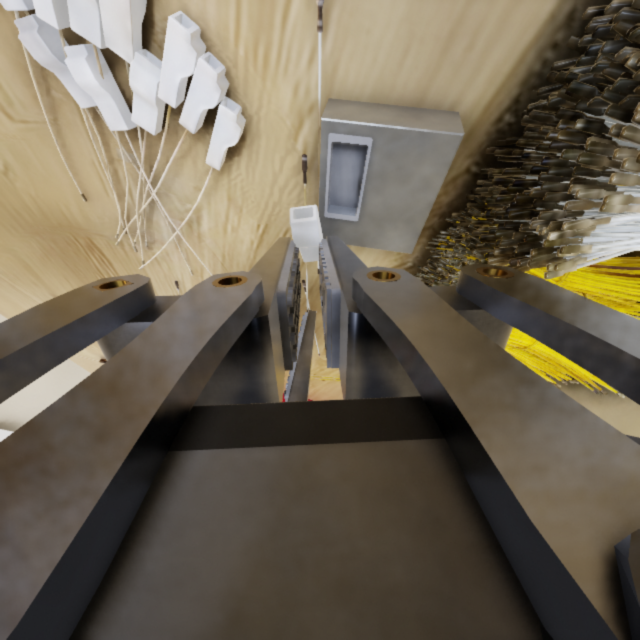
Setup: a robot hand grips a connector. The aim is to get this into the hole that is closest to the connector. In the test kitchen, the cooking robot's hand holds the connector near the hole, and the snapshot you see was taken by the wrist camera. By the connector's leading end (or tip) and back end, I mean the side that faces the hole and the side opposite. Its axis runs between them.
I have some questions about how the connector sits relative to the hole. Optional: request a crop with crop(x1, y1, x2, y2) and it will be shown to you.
crop(200, 70, 420, 290)
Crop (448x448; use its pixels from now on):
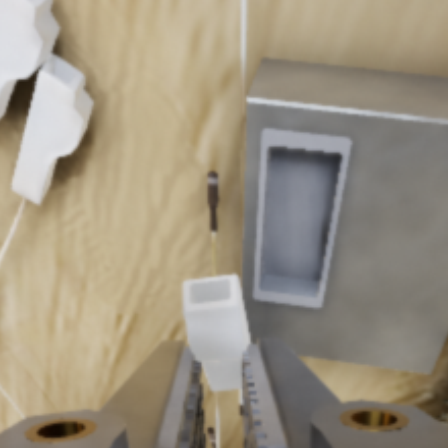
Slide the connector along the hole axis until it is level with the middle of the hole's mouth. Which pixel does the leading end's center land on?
(244, 250)
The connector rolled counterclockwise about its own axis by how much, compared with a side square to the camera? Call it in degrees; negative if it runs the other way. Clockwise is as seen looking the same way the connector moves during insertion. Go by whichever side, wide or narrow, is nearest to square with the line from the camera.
8.3
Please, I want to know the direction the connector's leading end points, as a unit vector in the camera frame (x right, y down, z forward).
[-0.04, -0.94, 0.33]
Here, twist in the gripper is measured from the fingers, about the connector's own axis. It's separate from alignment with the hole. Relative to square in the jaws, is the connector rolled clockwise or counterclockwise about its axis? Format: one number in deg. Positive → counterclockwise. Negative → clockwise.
8.0
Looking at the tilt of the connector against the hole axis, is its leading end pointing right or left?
Left
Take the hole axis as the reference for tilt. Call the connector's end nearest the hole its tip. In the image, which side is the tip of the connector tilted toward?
Left
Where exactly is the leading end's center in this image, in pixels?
(222, 325)
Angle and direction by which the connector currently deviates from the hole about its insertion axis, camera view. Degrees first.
8.3° counterclockwise
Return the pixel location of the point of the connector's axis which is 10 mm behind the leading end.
(224, 368)
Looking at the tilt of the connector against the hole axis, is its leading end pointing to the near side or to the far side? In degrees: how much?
10.9° to the near side
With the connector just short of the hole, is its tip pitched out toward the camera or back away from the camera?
Out toward the camera
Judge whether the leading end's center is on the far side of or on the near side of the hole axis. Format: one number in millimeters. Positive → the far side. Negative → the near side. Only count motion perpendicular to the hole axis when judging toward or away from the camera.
7.7
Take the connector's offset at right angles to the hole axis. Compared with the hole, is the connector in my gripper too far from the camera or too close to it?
It's too far from the camera.
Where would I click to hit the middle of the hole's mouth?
(295, 230)
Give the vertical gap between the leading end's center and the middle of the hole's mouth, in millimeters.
25.7
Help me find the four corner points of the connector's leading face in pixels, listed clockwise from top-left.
(182, 279), (237, 272), (254, 361), (210, 366)
